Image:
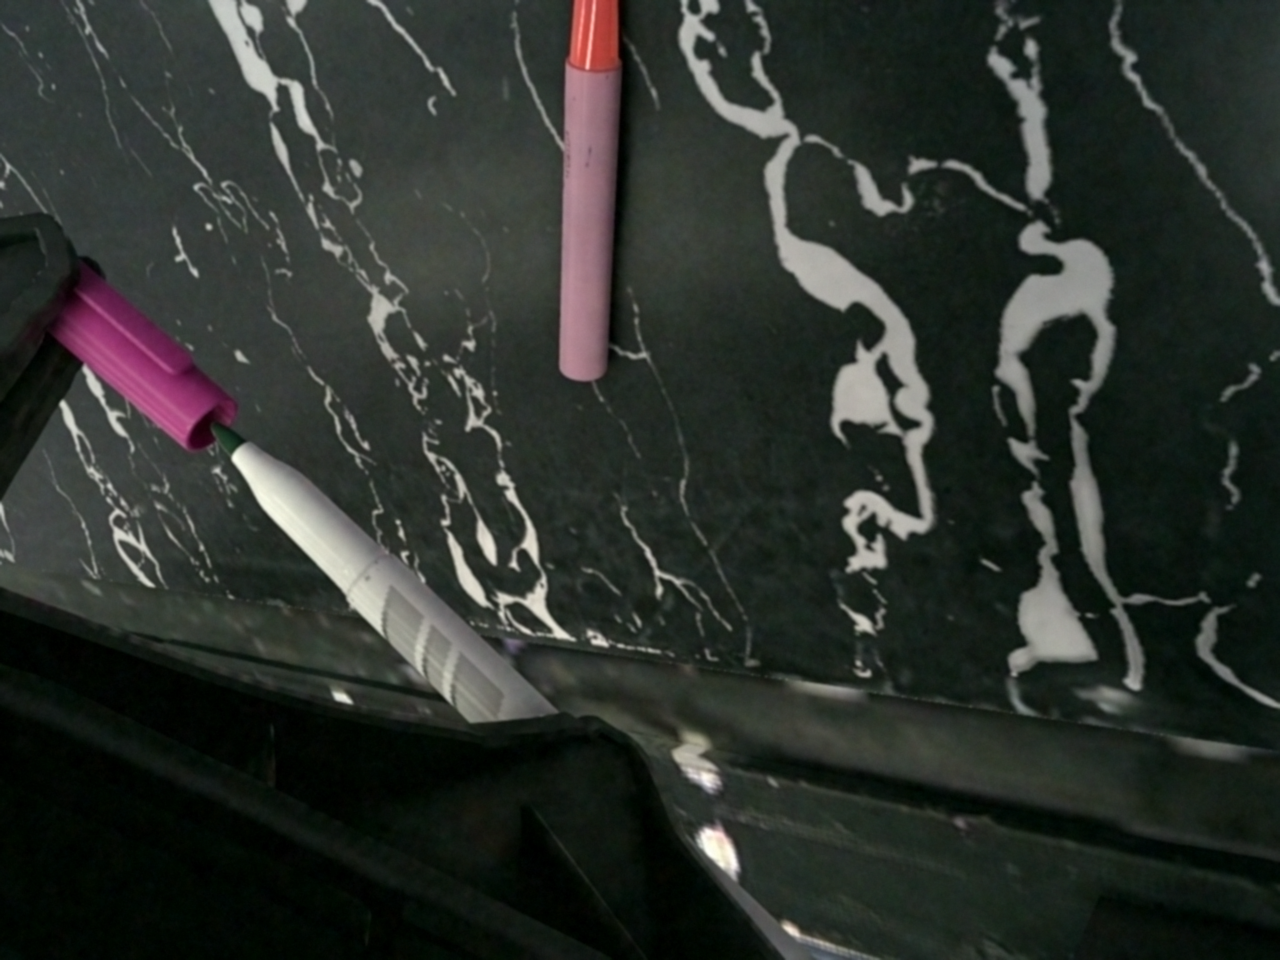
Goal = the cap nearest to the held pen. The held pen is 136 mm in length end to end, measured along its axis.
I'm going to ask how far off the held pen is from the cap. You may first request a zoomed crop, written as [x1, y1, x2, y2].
[130, 350, 370, 590]
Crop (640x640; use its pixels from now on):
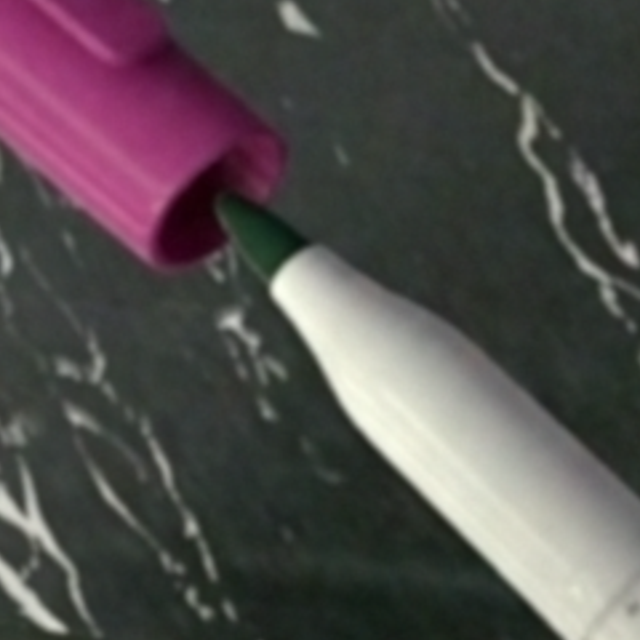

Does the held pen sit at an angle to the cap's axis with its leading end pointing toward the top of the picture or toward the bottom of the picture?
Up

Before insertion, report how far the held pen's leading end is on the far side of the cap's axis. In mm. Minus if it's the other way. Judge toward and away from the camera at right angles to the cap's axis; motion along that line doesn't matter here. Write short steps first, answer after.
Leading end at [221, 195], cap at [219, 201]
Gap along the axis ≈ 0.2 mm
Pushed straight in, it lands at [218, 192]
Its miss has a component of 7.4 px to the near side
Scale that way ≈ 7.5 px/mm
Offset = 7.4 / 7.5 = 1.0 mm
Answer: -1.0
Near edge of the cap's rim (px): [192, 178]
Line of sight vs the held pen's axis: 65°
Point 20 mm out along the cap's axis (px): [462, 410]
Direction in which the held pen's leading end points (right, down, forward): [-0.73, -0.66, 0.17]
